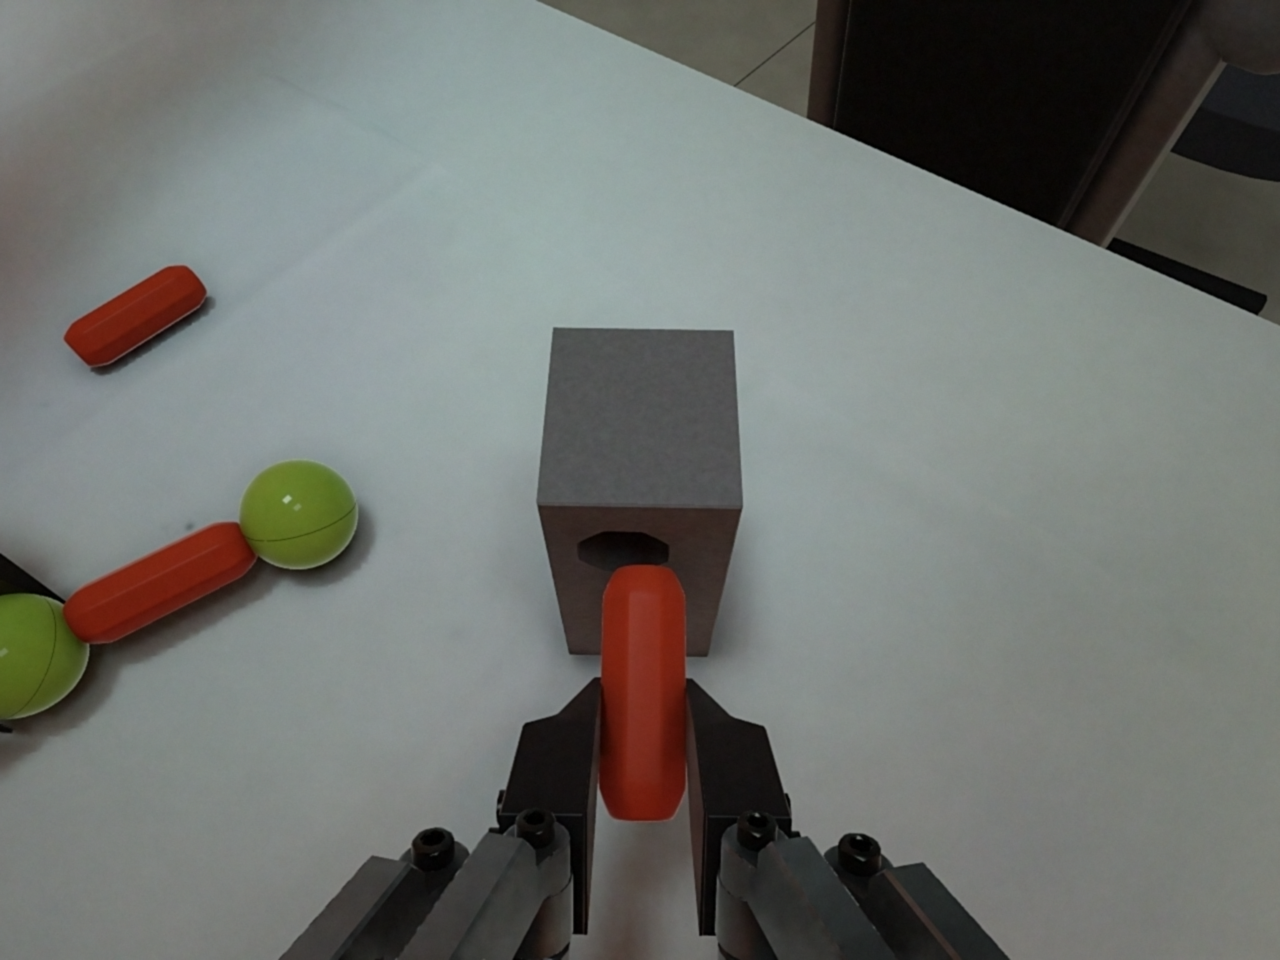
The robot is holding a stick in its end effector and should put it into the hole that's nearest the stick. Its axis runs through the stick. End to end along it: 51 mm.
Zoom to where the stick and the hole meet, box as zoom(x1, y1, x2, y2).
zoom(440, 390, 900, 850)
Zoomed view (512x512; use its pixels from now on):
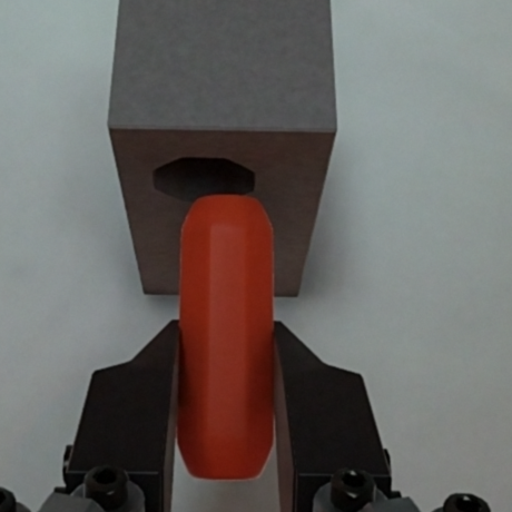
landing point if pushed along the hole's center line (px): x=227, y=168
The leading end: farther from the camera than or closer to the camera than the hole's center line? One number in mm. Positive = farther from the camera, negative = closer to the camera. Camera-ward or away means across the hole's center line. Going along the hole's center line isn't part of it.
-6
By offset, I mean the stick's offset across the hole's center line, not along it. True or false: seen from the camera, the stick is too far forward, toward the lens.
True
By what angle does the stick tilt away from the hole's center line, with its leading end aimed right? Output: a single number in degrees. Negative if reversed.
-1
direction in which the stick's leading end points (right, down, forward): [0.01, -0.95, 0.32]
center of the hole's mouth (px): x=204, y=181
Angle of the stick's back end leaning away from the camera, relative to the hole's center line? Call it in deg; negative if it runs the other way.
12
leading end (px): x=227, y=200
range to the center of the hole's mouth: 18.8 cm
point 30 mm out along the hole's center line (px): x=199, y=323
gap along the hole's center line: 7 mm
